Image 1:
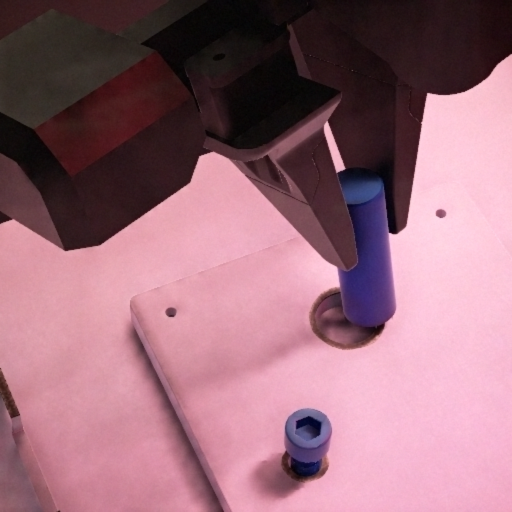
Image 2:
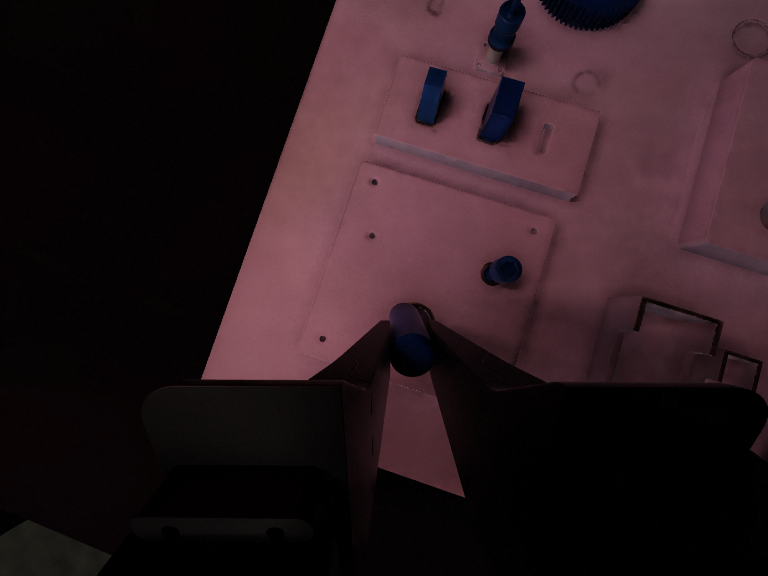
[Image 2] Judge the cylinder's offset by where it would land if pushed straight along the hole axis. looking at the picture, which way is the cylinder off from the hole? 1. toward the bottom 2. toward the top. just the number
2

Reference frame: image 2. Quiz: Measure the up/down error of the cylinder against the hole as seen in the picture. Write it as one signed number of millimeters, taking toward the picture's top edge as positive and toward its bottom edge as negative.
+3.6 mm

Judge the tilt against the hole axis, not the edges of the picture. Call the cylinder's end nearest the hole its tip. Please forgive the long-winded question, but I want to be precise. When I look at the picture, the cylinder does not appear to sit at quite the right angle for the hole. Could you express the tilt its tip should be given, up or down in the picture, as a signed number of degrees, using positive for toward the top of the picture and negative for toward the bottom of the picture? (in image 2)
-13°

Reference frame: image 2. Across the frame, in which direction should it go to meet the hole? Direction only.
right
